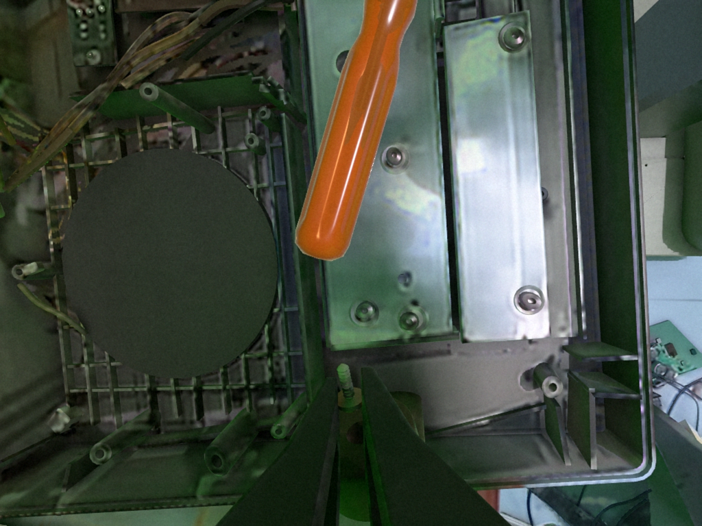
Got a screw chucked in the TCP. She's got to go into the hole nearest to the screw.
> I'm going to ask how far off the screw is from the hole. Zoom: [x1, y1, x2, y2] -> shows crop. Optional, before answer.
[260, 320, 450, 510]
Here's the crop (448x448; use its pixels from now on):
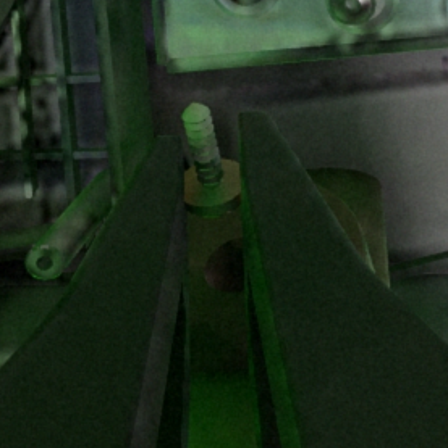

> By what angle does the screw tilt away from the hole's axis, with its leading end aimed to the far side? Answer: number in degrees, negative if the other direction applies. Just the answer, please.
-0.6

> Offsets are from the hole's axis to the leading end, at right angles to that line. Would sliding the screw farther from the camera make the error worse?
No

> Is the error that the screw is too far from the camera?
No

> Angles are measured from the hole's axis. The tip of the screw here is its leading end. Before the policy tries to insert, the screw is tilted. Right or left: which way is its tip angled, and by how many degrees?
Left, 5.3 degrees
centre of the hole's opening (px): (238, 264)
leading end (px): (216, 201)
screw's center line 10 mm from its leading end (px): (198, 125)
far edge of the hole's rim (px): (230, 240)
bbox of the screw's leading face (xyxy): [181, 177, 251, 225]
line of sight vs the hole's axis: 47.2 deg
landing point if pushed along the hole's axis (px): (247, 287)
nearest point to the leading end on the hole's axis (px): (207, 179)
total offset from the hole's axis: 4.0 mm
